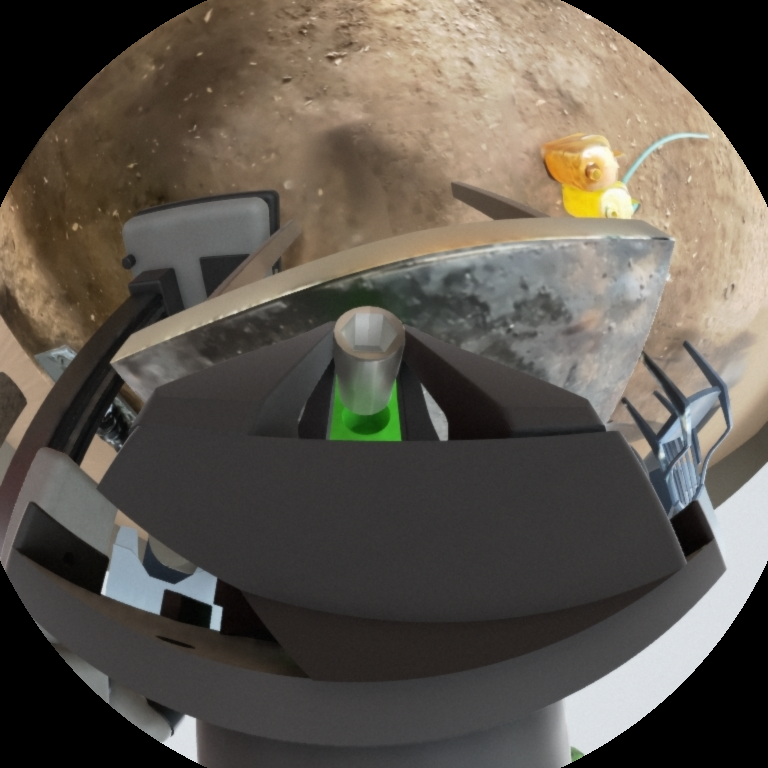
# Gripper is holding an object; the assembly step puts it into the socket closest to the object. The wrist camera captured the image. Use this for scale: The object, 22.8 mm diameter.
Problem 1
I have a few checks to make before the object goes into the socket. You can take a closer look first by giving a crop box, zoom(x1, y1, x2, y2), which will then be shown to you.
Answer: zoom(260, 280, 510, 530)
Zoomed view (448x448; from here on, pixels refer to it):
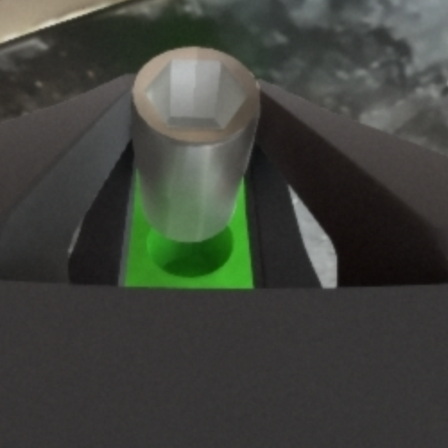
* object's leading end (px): (188, 200)
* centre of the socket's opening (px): (190, 241)
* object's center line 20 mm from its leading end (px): (191, 151)
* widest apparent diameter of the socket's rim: 88 px
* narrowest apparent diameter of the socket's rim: 69 px
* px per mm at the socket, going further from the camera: 2.8
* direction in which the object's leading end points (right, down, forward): [-0.09, 0.51, 0.85]
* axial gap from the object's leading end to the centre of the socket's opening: 25.3 mm
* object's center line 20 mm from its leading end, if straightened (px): (186, 133)
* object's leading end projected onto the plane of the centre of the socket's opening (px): (189, 265)

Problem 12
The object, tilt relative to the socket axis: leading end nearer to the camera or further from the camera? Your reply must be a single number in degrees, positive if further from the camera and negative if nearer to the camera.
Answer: 14

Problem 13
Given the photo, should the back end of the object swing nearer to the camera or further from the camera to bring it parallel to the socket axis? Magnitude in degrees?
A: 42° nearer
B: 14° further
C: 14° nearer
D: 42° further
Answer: B

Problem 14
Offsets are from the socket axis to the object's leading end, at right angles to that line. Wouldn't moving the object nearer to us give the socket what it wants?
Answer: No

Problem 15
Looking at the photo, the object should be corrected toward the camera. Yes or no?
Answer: No

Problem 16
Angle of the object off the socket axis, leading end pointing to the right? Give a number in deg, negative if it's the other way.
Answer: -3

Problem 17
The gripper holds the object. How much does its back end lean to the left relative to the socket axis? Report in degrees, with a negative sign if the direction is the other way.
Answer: -3
